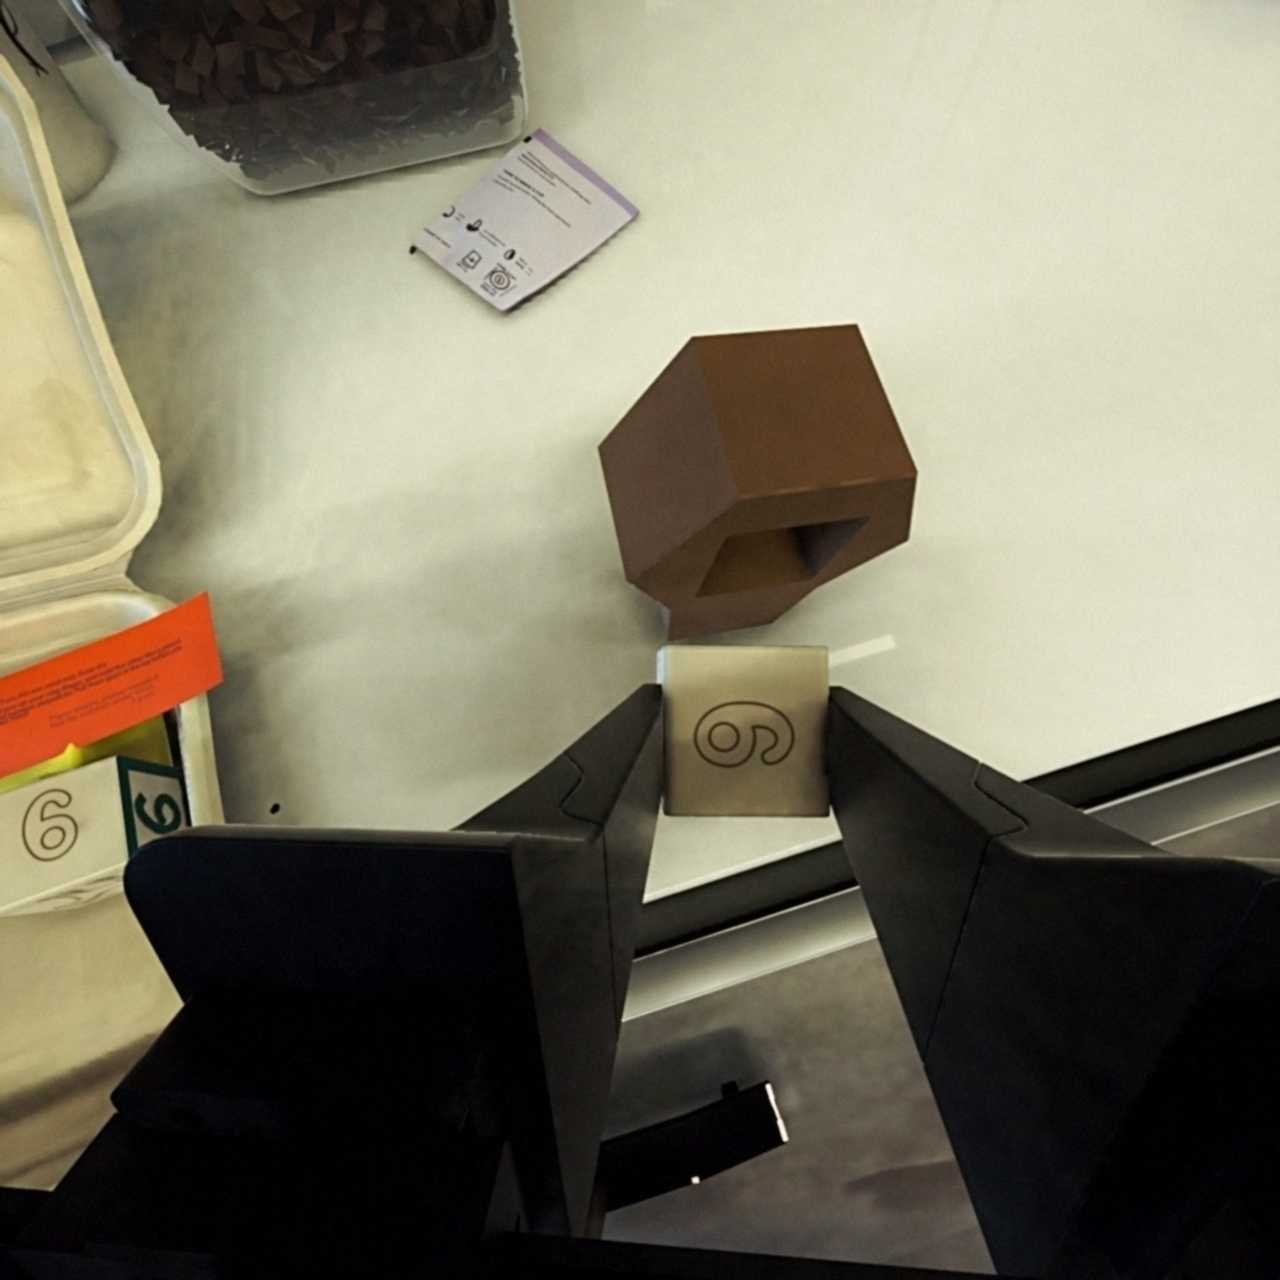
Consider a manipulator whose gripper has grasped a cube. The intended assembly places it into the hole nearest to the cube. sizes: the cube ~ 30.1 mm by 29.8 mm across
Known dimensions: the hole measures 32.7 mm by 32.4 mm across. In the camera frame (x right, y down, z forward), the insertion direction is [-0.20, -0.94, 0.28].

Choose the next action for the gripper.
Swing the cube's rear end 15° right and 9° toward the camera, pivoting on its leading end. Turn it 6° clockwise, as seen from its rear end. Move the cube 13.9 mm right and 12.1 mm away from the camera. Then slide it straight in.

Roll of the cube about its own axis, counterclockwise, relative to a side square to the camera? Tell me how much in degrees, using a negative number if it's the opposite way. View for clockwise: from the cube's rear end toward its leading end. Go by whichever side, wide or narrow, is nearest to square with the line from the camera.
-10
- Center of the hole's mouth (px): (774,561)
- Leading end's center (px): (732,649)
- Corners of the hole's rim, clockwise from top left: (726,535), (874,515), (811,580), (693,598)
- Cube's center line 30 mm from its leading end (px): (732,798)
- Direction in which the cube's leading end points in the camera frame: [0.01, -1.00, 0.07]
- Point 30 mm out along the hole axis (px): (812,685)
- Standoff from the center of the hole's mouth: 20.5 mm
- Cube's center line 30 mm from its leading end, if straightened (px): (772,798)
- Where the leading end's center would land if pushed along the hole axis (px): (708,560)
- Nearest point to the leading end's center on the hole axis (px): (800,644)
